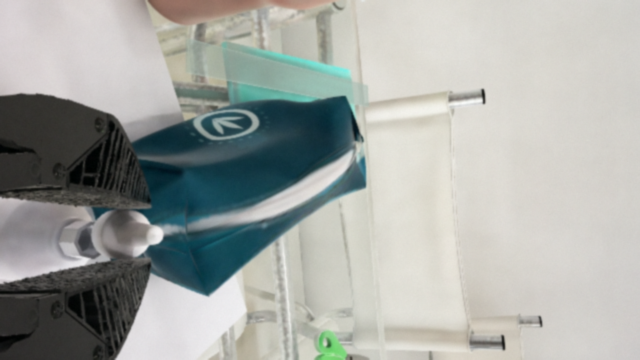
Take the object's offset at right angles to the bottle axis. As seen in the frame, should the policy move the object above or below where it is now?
Below
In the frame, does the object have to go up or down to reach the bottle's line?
It has to go down in the frame.
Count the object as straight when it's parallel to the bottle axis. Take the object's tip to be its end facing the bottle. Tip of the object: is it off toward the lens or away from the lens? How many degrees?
Away from the lens, 17°
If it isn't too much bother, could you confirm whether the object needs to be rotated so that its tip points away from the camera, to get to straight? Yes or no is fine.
No
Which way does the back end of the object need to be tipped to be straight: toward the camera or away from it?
The back end needs to be tipped away from the camera.
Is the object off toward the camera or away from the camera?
away from the camera
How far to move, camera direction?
7 mm toward the camera.
